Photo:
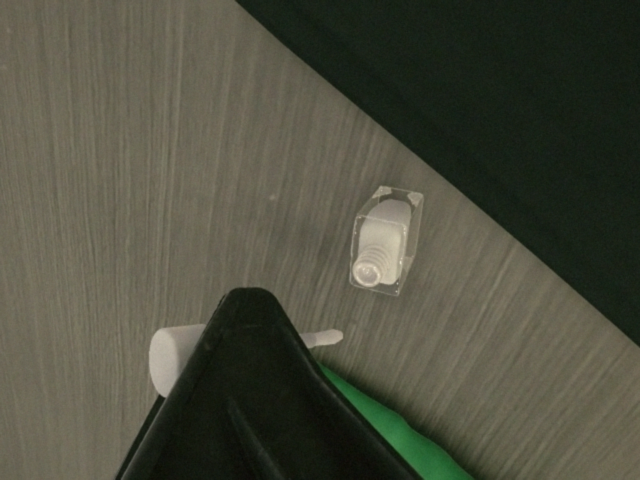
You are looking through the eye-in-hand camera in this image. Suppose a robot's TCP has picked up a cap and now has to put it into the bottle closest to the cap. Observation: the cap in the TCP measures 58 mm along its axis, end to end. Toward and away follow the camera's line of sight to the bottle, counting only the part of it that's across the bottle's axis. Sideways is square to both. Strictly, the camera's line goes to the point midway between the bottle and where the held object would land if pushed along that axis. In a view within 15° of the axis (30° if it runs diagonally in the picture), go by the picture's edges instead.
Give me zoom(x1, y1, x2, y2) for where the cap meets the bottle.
zoom(250, 260, 440, 450)
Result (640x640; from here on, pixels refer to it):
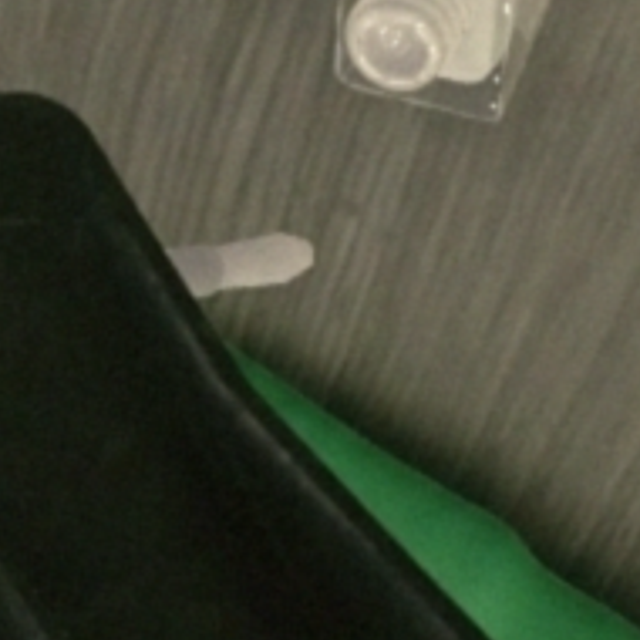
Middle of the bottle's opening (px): (392, 51)
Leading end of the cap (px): (306, 254)
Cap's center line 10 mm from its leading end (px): (223, 266)
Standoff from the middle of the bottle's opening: 31.3 mm
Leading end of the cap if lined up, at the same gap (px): (287, 227)
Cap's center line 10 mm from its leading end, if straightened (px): (266, 324)
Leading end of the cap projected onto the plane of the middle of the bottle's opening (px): (407, 74)

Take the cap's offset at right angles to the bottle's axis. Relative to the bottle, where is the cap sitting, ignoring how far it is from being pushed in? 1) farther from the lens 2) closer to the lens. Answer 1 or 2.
1

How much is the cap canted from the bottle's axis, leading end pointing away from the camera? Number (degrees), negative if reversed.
9

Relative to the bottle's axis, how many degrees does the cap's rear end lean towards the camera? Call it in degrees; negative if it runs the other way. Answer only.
9

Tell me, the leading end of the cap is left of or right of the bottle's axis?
Right

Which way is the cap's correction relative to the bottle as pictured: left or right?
Left

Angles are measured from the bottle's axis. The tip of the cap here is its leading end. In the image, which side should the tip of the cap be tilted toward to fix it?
Left

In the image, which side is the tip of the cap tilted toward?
Right
